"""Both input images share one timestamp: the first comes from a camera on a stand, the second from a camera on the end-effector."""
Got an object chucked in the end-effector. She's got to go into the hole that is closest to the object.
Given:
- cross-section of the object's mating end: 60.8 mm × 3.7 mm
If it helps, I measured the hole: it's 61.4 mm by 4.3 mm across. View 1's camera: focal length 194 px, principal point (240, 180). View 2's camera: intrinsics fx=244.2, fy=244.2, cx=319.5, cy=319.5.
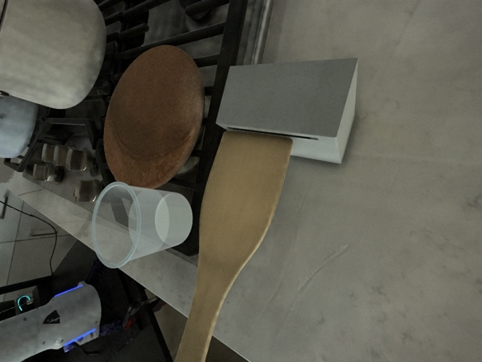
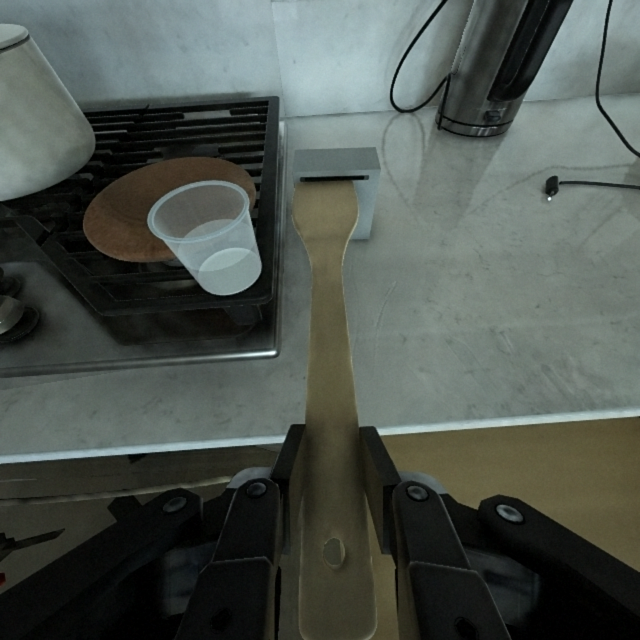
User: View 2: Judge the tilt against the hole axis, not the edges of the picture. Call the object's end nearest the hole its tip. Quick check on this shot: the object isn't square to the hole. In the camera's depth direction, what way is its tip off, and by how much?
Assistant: Away from the camera, 4.3°
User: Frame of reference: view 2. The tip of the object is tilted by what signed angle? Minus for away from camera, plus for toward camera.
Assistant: -4.3°
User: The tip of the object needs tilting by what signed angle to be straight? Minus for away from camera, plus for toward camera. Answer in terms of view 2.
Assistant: +4.3°
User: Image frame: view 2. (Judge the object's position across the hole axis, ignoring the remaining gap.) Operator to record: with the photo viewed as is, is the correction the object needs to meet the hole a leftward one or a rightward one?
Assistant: Rightward
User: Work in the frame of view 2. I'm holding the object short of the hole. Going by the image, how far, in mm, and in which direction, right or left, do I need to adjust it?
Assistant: 10.7 mm, right
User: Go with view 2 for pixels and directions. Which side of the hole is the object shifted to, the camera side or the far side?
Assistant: The far side, 2.9 mm.
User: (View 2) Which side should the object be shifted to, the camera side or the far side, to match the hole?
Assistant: The camera side, 2.9 mm.
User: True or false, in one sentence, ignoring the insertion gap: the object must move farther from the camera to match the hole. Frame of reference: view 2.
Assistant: False, it must not move farther from the camera.
